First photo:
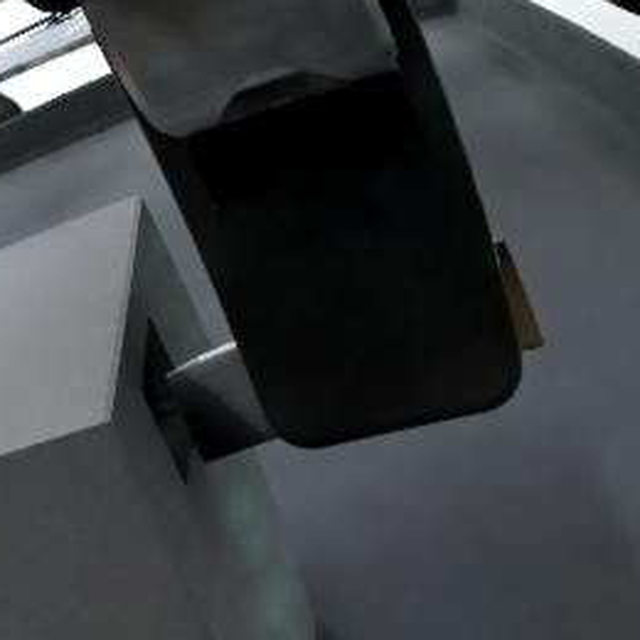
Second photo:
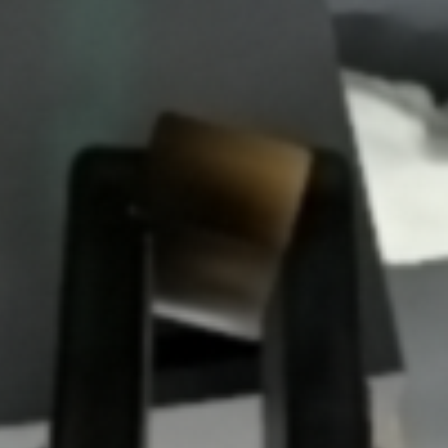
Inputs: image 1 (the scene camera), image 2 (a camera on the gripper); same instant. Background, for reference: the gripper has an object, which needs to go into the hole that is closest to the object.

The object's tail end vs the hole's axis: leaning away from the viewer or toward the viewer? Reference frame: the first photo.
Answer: toward
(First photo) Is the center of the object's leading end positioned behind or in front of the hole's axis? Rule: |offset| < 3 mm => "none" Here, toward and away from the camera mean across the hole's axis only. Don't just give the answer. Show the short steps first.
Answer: The first photo: leading end at (201, 407), hole at (168, 397)
The second photo: leading end at (210, 286), hole at (210, 313)
Let g be the gap along the axis, d the offset away from the first photo's camera, and s the offset downward in the first photo
s ≈ 1.8 mm
In the first photo it looks 2.7 mm out along the axis: 0.98 g + 0.22 d = 2.7
In the second photo it looks 0.2 mm across the axis (right is positive): -0.91 d + 0.41 s = 0.2
Solving: g = 2.6 mm, d = 0.6 mm
Final answer: none
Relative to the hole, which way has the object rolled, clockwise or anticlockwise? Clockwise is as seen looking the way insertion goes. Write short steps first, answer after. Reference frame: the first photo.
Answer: Across its leading end, its midline runs from (182, 365) to (219, 450)
Matched to the hole, that would run from (179, 371) to (222, 442)
So it's rolled about 23° clockwise
Final answer: clockwise
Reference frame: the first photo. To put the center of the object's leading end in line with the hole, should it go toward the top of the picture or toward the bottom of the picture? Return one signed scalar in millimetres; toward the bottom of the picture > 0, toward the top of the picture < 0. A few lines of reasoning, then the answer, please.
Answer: Leading end at (201, 407), hole at (168, 397)
Gap along the axis ≈ 2.7 mm
Pushed straight in, it lands at (175, 415)
Its miss has a component of 18.8 px toward the bottom of the picture
Scale that way ≈ 10.67 px/mm
Offset = 18.8 / 10.67 = 1.8 mm
Final answer: -1.8
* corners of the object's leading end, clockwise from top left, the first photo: (163, 375), (197, 356), (233, 436), (204, 466)
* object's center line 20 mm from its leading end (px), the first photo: (397, 333)
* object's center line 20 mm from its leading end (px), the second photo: (218, 224)
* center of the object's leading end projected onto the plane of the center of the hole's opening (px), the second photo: (211, 296)
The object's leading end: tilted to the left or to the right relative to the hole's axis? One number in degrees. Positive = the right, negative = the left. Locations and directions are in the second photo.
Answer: -3
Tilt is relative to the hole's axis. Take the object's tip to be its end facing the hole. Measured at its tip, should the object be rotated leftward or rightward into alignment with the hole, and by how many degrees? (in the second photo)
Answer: Rightward, 3°
